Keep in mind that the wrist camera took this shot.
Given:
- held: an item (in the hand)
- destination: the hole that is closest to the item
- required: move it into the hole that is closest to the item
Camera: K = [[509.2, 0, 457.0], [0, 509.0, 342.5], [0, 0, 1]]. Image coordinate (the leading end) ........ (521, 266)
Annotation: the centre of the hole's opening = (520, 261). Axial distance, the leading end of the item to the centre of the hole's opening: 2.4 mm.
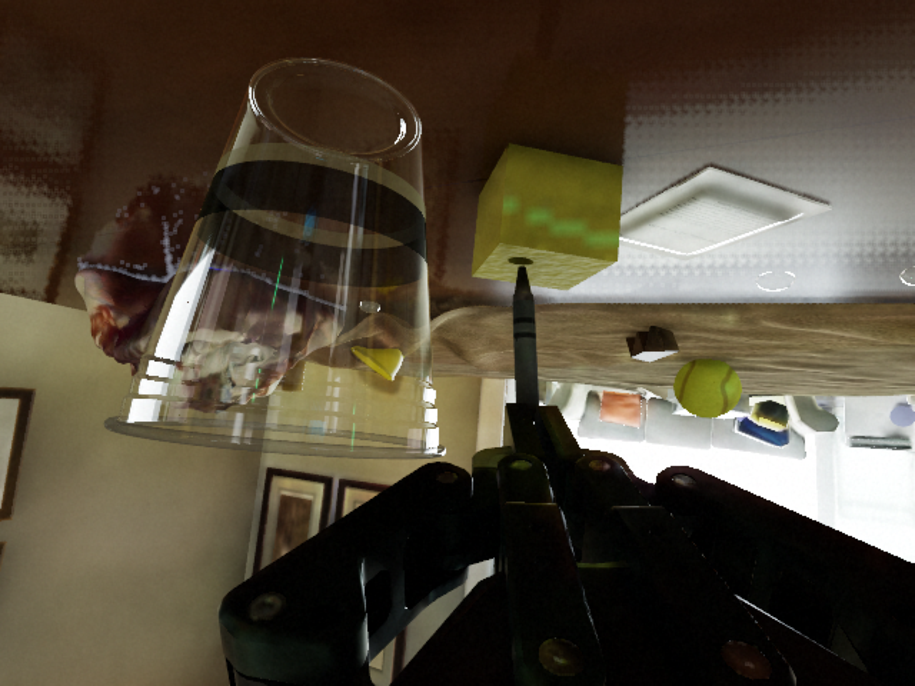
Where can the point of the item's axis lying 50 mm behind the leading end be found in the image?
(527, 397)
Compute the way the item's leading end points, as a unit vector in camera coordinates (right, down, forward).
[0.00, -0.95, 0.30]
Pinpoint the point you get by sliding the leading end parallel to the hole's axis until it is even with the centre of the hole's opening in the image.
(522, 260)
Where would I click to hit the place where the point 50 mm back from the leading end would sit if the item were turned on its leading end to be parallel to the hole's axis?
(510, 399)
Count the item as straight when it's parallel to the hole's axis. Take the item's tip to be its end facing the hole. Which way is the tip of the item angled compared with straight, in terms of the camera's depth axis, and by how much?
Away from the camera, 8°
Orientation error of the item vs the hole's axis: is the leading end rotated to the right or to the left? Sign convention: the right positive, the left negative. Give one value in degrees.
-6
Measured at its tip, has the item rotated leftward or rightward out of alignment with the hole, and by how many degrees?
Leftward, 6°
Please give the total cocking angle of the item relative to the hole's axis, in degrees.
10°
